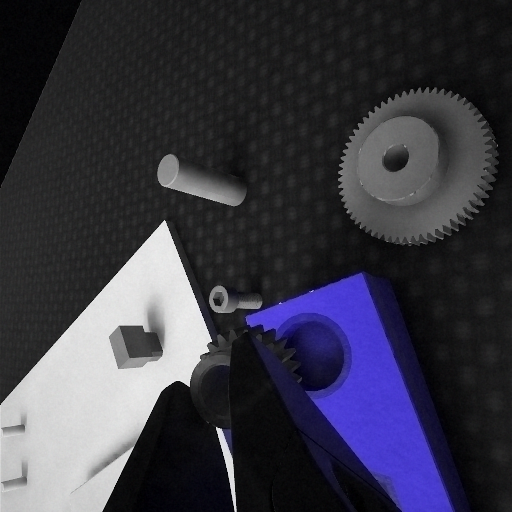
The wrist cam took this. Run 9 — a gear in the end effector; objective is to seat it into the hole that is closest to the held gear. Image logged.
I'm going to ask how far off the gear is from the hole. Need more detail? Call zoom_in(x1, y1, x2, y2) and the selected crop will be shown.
zoom_in(210, 240, 440, 470)
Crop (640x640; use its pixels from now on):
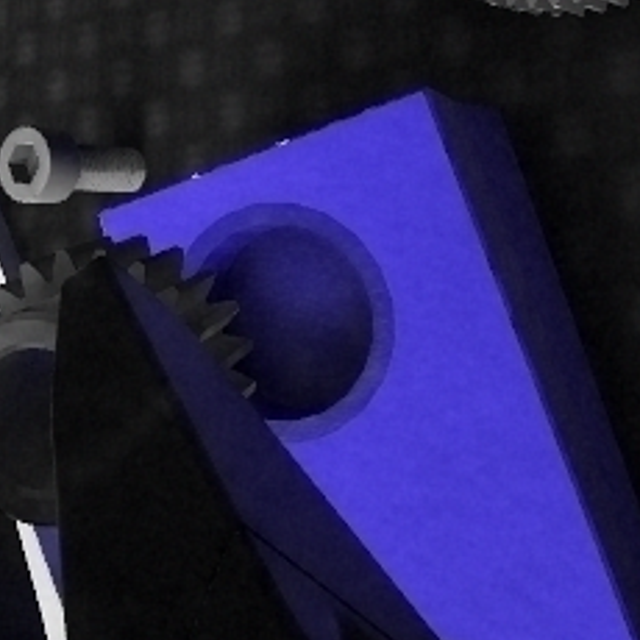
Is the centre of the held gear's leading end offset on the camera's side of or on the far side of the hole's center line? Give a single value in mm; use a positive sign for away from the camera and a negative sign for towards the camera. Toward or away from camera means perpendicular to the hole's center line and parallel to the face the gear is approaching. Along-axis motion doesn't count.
-4
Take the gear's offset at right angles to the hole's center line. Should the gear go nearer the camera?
No
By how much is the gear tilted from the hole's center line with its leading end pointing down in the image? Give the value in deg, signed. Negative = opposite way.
-7
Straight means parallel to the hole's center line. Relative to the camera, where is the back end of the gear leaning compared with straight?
Toward the camera
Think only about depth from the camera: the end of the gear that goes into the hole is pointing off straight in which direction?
Away from the camera
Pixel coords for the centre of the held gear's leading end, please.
[130, 362]
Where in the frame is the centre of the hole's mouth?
[277, 320]
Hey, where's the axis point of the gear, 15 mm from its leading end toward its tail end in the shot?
[64, 402]
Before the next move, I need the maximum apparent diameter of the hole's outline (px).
200
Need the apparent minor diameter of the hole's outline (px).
185
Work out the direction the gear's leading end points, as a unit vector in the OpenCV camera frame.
[0.34, 0.03, 0.94]
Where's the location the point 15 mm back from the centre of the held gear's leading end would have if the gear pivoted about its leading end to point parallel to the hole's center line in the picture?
[53, 380]
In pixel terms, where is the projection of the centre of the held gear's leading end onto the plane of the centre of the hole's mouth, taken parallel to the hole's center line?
[309, 320]
